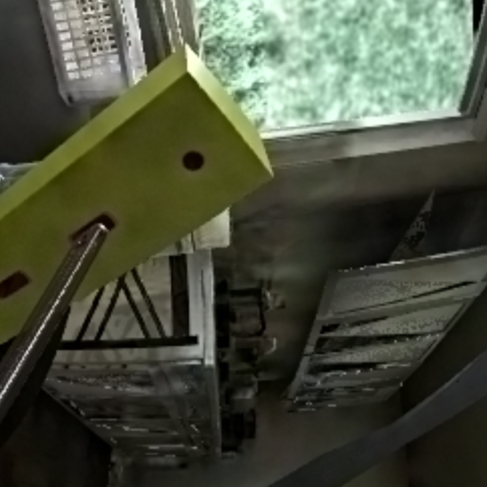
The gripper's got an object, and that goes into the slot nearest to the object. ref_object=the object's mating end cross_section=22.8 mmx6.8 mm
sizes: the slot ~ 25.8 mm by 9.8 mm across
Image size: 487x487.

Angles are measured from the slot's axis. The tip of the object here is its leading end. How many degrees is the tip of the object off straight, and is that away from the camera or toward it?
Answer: 6°, toward the camera
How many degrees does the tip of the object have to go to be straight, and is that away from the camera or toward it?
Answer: 6°, away from the camera
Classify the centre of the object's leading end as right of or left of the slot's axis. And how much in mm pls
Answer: right, 1 mm
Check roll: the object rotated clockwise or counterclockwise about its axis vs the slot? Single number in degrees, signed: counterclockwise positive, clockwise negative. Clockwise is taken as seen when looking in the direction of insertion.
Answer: +3
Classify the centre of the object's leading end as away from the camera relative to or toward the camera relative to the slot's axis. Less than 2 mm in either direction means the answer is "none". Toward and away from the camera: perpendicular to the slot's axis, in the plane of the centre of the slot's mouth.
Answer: toward
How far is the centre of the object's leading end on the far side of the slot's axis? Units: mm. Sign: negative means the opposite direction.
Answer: -7
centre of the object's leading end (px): (94, 230)
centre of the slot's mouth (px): (92, 231)
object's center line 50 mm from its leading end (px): (55, 297)
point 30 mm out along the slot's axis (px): (82, 266)
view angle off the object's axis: 42 degrees
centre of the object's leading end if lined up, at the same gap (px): (89, 241)
